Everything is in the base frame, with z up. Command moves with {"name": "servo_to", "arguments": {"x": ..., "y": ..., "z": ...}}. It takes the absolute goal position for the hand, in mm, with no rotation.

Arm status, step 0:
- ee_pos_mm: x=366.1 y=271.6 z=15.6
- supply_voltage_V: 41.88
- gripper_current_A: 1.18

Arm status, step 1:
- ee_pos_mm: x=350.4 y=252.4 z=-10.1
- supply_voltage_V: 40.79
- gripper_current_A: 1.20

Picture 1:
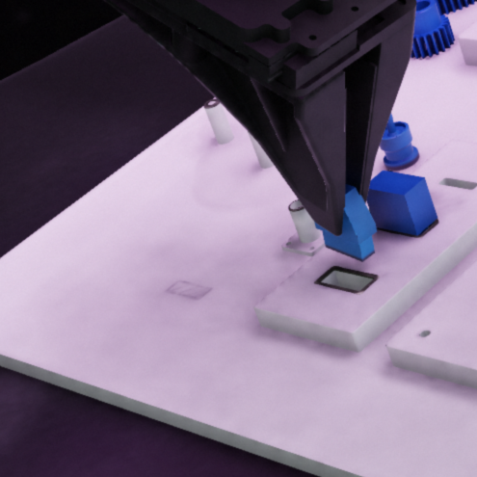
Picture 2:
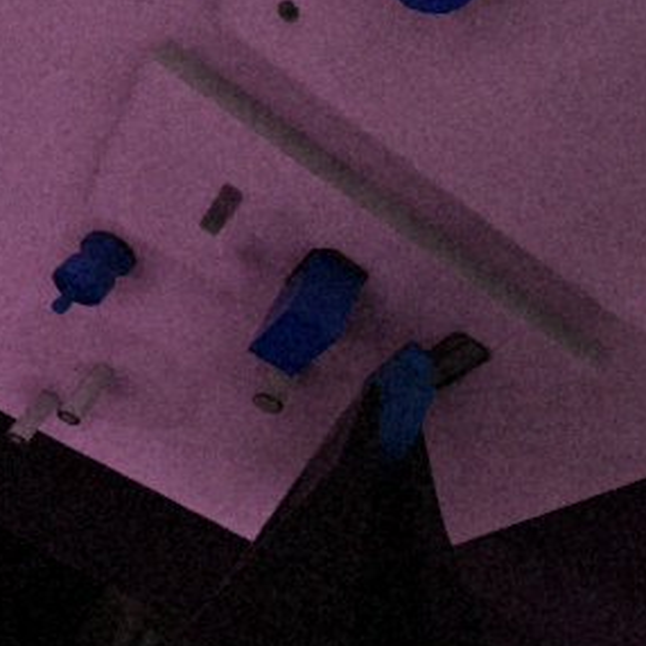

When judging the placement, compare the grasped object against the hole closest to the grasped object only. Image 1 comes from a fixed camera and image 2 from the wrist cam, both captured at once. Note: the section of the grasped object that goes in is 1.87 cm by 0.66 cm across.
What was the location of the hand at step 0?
x=366.1 y=271.6 z=15.6
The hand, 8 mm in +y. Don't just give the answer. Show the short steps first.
Now at x=350.4 y=252.4 z=-10.1
Move by x=0.0 y=8.0 z=0.0
x: 350.4 + 0.0 = 350.4
y: 252.4 + 8.0 = 260.4
z: -10.1 + 0.0 = -10.1
Final answer: {"name": "servo_to", "arguments": {"x": 350.4, "y": 260.4, "z": -10.1}}
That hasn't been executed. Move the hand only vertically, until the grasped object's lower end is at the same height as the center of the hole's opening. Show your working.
Now at x=350.4 y=252.4 z=-10.1
Move by x=0.0 y=0.0 z=-5.2
x: 350.4 + 0.0 = 350.4
y: 252.4 + 0.0 = 252.4
z: -10.1 - 5.2 = -15.3
Final answer: {"name": "servo_to", "arguments": {"x": 350.4, "y": 252.4, "z": -15.3}}
